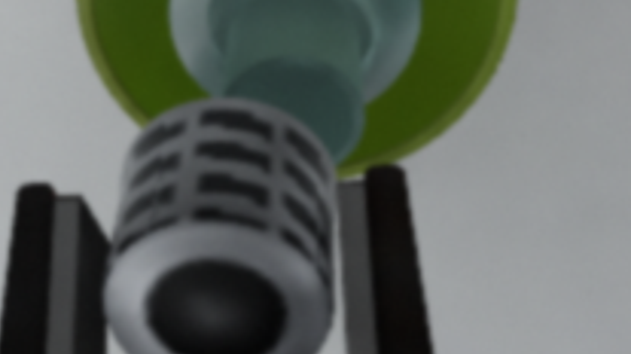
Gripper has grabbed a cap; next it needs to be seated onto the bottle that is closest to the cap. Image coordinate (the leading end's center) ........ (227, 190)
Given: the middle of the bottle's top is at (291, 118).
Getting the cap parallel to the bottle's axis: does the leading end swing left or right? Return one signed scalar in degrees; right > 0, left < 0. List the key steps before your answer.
Leading end at (227, 190)
20 mm back along its center line: (217, 295)
If it were straight, that would be at (218, 296)
The difference has a component of 1.1 px left
At about 9.0 px/mm, that's 1.1 / 9.0 = 0.1 mm
Its tail end leans asin(0.1 / 20) = 0° that way
Final answer: 0
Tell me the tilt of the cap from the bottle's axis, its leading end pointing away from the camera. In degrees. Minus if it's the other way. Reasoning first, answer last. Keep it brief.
Leading end at (227, 190)
20 mm back along its center line: (217, 295)
If it were straight, that would be at (218, 296)
The difference has a component of 1.1 px towards the camera
At about 6.84 px/mm, that's 1.1 / 6.84 = 0.2 mm
Its tail end leans asin(0.2 / 20) = 1° that way, so its leading end points away from the camera
Final answer: 1
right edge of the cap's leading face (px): (337, 196)
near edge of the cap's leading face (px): (230, 97)
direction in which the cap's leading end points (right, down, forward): [0.14, -0.50, 0.85]
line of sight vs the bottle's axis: 33°
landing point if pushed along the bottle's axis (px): (234, 115)
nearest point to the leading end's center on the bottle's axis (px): (290, 193)
